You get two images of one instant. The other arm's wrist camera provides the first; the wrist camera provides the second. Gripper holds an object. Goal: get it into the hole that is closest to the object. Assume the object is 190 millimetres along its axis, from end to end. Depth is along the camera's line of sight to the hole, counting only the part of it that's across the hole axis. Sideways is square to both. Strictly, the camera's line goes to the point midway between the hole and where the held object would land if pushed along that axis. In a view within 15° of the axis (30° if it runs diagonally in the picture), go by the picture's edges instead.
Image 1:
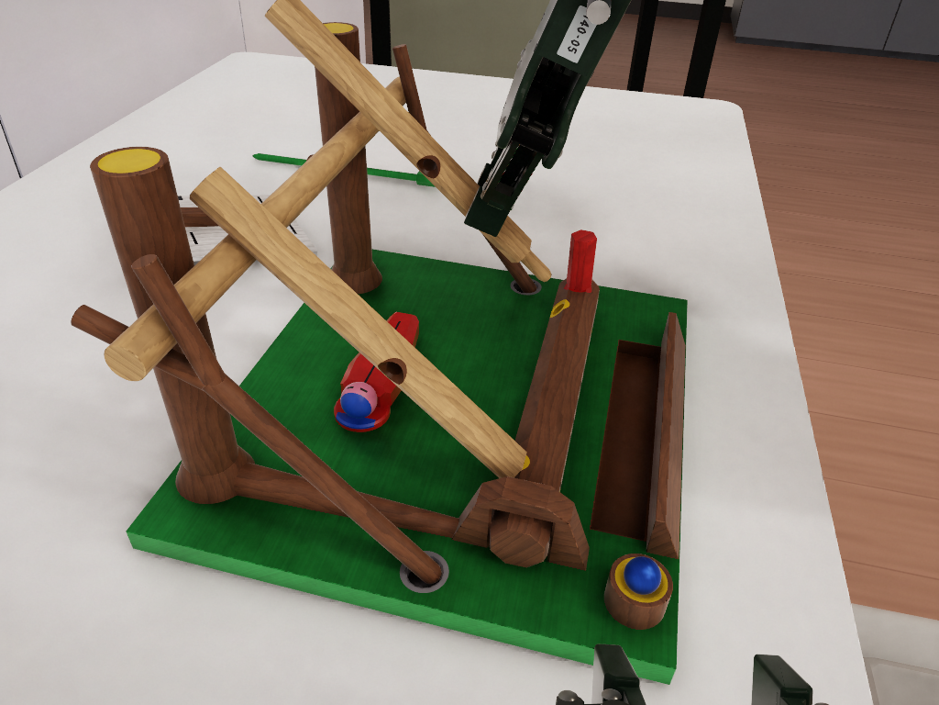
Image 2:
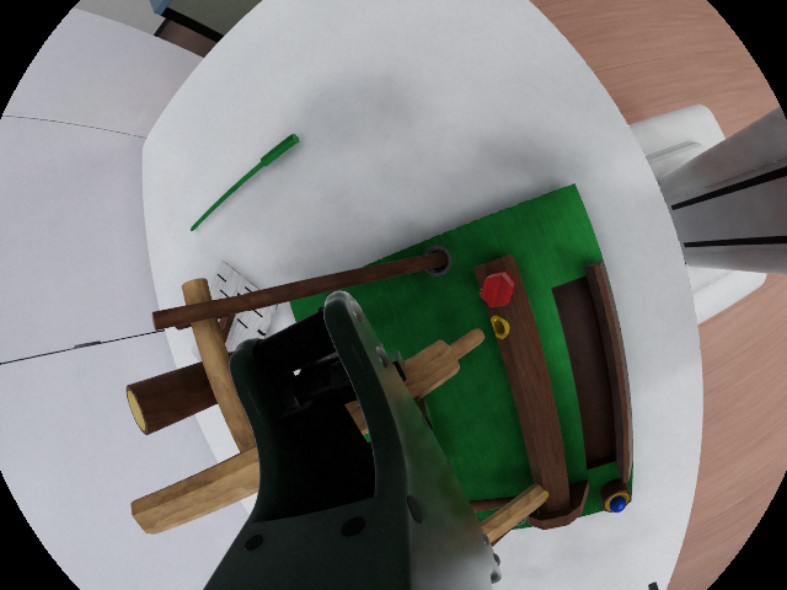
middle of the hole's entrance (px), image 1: (557, 308)
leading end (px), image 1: (547, 278)
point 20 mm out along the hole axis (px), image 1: (534, 284)
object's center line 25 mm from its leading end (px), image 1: (518, 248)
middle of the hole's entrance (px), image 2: (498, 327)
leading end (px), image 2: (480, 333)
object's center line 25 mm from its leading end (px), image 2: (443, 359)
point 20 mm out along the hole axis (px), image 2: (471, 340)
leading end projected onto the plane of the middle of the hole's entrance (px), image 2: (505, 321)
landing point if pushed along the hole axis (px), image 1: (568, 299)

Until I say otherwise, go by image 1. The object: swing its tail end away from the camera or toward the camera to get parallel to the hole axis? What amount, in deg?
away, 8.3°

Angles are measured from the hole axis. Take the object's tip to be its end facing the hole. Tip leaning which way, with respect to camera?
Away from the camera.

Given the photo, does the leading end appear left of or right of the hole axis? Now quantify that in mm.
right, 8 mm

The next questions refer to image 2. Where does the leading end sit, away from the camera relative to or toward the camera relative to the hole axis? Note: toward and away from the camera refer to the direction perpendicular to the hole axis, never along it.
toward

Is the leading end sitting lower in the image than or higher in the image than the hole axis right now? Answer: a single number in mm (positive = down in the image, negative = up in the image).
-1

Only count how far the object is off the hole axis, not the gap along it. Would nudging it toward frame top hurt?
Yes
